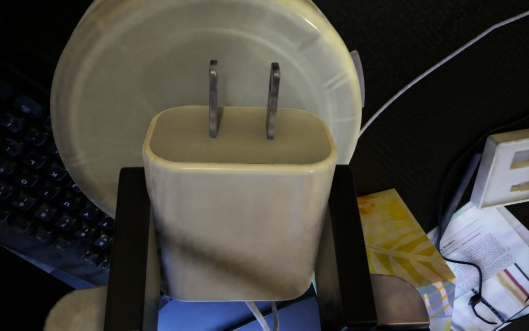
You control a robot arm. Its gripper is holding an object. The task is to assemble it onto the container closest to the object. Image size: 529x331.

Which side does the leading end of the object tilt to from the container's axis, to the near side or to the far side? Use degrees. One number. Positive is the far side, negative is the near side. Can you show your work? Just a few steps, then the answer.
Leading end at [238, 172]
20 mm back along its center line: [239, 220]
If it were straight, that would be at [246, 220]
The difference has a component of 0.9 px to the near side
At about 3.06 px/mm, that's 0.9 / 3.06 = 0.3 mm
Its back end leans asin(0.3 / 20) = 1° that way, so its leading end points to the far side
Final answer: 1
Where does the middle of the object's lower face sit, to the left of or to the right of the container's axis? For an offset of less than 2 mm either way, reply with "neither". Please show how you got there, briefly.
Leading end at [238, 172], container at [216, 139]
Gap along the axis ≈ 28.1 mm
Pushed straight on, it lands at [230, 124]
Its miss has a component of 15.3 px right
Scale that way ≈ 2.95 px/mm
Offset = 15.3 / 2.95 = 5.2 mm
Final answer: Right
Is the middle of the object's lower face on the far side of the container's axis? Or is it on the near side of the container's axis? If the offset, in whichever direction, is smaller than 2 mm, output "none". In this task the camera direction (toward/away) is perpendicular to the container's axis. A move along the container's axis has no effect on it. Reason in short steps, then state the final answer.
Leading end at [238, 172], container at [216, 139]
Gap along the axis ≈ 28.1 mm
Pushed straight on, it lands at [230, 124]
Its miss has a component of 13.0 px to the near side
Scale that way ≈ 2.55 px/mm
Offset = 13.0 / 2.55 = 5.1 mm
Final answer: Near side
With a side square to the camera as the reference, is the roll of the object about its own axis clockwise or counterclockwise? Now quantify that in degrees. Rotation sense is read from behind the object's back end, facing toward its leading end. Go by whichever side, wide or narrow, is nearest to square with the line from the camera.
Clockwise, 3°
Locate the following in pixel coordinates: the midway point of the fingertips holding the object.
[237, 177]
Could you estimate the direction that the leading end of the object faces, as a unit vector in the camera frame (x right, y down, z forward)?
[-0.06, -0.56, 0.82]
